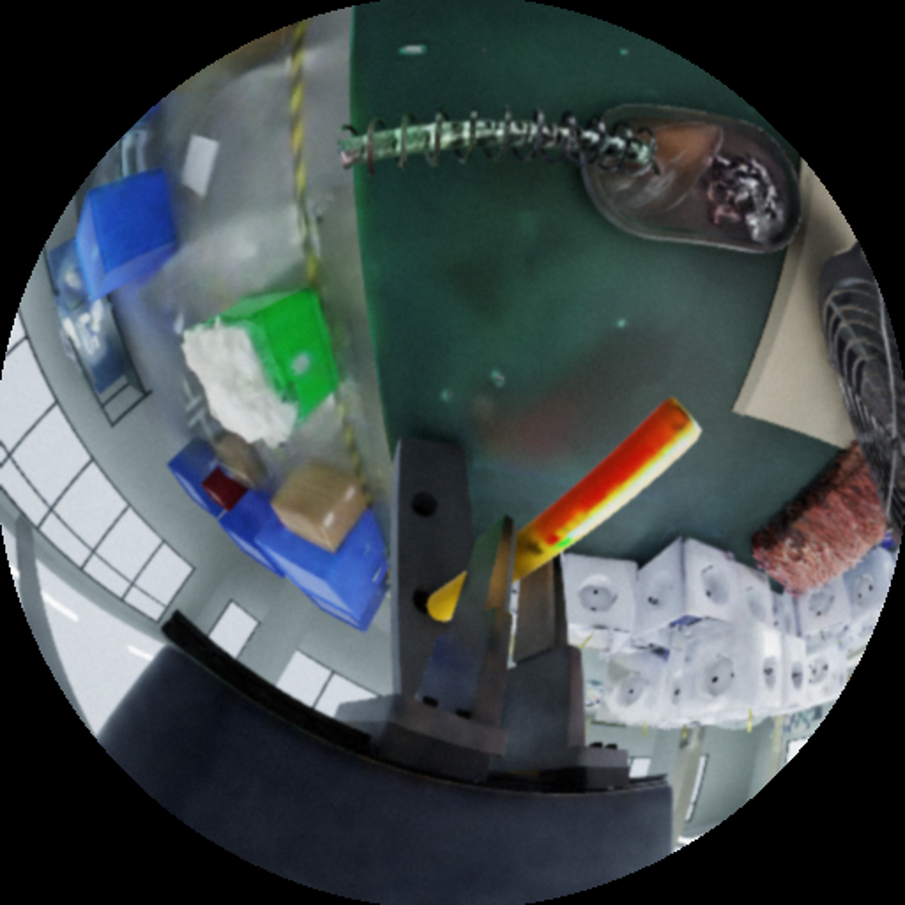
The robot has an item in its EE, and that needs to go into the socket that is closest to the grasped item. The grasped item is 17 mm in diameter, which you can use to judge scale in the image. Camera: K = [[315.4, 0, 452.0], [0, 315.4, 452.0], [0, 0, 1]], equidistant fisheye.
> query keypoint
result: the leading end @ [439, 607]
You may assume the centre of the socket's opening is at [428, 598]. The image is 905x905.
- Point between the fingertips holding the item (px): [518, 548]
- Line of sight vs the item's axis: 39 degrees
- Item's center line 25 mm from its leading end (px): [466, 591]
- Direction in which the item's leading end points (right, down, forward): [-0.56, 0.65, 0.51]
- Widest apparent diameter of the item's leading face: 29 px
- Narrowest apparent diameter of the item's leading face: 22 px

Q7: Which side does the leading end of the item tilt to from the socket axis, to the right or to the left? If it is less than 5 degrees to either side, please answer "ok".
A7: Left

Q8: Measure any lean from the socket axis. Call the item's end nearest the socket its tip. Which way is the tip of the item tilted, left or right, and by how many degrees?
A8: Left, 16 degrees

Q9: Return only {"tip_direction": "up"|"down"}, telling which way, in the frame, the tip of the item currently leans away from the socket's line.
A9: {"tip_direction": "down"}
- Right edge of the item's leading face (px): [451, 610]

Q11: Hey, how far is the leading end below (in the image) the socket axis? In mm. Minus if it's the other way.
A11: +6.2
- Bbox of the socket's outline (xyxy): [412, 583, 443, 613]
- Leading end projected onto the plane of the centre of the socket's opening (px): [435, 609]
